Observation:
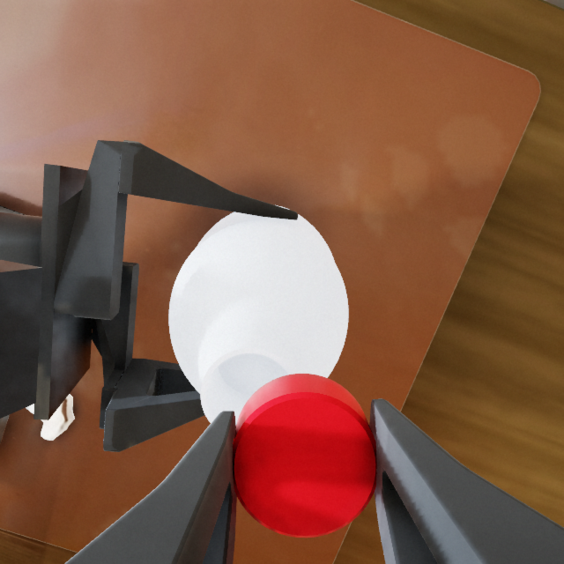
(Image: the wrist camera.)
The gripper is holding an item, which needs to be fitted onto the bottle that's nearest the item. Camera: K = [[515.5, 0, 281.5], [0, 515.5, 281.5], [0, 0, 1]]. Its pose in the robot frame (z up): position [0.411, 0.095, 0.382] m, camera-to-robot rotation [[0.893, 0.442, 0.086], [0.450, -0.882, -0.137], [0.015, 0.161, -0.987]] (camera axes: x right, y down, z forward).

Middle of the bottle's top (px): (249, 395)
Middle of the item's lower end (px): (301, 438)
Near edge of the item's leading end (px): (302, 372)
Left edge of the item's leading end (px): (234, 439)
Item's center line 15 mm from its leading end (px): (304, 466)
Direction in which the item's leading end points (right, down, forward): [0.00, -0.07, 1.00]
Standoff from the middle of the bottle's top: 10.1 mm
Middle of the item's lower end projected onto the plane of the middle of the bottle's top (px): (299, 420)
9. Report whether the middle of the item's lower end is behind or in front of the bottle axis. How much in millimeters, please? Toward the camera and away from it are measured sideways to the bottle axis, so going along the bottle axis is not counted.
Behind, 6.6 mm
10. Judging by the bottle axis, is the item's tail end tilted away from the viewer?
No
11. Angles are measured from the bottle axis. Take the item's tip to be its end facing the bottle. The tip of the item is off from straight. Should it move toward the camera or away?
toward
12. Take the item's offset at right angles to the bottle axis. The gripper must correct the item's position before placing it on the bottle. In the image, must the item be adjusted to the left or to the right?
To the left
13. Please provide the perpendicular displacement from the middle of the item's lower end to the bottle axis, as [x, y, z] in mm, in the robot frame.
[-14.1, 0.2, 0.0]
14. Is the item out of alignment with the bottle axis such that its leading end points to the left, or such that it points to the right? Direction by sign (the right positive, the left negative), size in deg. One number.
1
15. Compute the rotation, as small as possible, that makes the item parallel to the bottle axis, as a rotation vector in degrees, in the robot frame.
[4, 3, 0]
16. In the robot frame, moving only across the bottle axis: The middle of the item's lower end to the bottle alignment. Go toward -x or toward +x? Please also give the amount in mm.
-x, 14.1 mm
